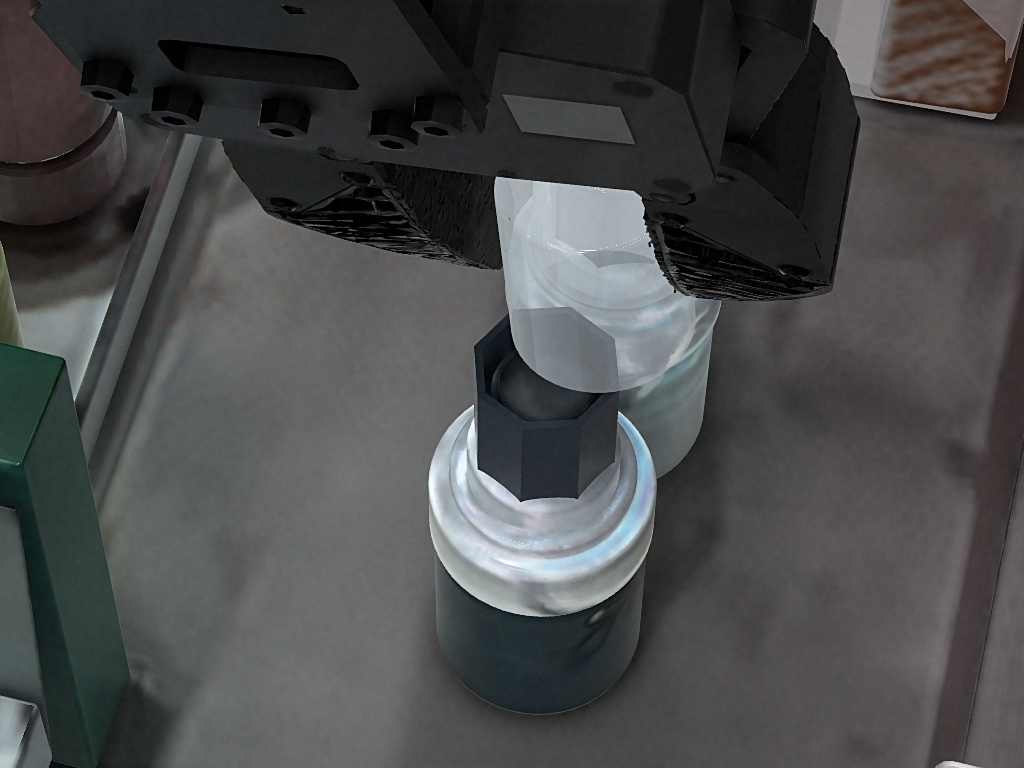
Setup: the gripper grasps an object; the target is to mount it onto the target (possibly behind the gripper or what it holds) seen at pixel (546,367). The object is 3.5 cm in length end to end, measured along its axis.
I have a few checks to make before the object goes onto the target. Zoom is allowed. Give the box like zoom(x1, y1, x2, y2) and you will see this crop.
zoom(320, 100, 810, 590)
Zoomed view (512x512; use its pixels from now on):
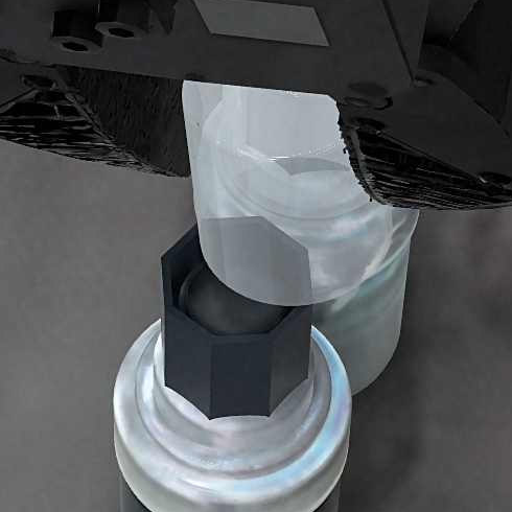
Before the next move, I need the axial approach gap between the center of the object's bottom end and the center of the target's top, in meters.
0.0046 m
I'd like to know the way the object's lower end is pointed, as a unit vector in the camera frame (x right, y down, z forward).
[0.08, 0.62, 0.78]
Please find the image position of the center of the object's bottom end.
(295, 230)
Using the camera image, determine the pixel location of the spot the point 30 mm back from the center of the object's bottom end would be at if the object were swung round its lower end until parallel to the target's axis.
(302, 123)
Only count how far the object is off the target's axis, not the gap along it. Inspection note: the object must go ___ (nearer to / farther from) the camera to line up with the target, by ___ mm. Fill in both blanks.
Nearer to, 7.0 mm
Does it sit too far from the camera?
Yes.
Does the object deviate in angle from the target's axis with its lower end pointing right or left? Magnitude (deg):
right, 5°
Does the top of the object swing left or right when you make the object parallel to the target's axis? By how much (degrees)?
right, 5°
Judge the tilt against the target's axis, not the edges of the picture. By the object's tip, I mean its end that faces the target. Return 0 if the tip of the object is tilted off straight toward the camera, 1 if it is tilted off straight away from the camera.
0
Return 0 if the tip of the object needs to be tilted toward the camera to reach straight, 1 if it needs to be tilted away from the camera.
1
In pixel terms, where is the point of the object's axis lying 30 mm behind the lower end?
(284, 106)
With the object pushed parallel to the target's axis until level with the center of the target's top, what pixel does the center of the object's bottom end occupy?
(294, 245)
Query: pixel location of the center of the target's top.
(236, 279)
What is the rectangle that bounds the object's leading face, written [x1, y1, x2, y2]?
[200, 157, 392, 305]
